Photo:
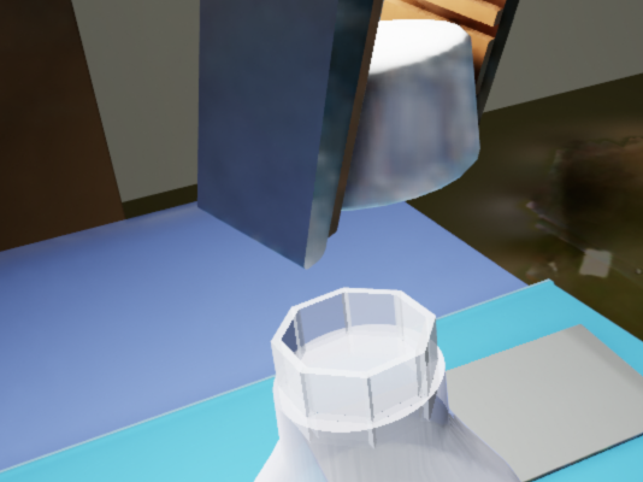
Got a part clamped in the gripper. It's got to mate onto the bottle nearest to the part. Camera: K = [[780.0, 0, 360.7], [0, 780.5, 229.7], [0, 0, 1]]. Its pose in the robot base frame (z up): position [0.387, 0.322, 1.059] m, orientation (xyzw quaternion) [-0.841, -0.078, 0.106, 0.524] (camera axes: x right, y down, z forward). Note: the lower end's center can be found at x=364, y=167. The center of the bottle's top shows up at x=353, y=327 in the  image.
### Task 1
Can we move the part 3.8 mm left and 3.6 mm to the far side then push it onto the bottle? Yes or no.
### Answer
No. Tilt the part's top 2° right, pivoting on its lower end. Then make that move, and push it straight on.

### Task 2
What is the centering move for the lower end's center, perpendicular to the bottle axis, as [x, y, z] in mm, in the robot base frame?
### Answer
[-4.7, 2.3, 0.0]

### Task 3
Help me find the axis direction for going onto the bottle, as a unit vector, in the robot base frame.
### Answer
[0.00, 0.00, -1.00]

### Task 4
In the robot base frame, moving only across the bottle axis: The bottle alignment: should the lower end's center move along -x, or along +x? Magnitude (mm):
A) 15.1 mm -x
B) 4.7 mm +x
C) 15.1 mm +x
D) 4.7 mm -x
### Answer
D

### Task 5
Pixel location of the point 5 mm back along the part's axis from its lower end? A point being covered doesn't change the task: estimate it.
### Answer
x=358, y=130

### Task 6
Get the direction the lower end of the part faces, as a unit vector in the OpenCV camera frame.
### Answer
[0.14, 0.90, 0.40]

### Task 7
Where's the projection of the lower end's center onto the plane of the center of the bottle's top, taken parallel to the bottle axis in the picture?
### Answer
x=381, y=338

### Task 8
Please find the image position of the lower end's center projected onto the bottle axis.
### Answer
x=334, y=161
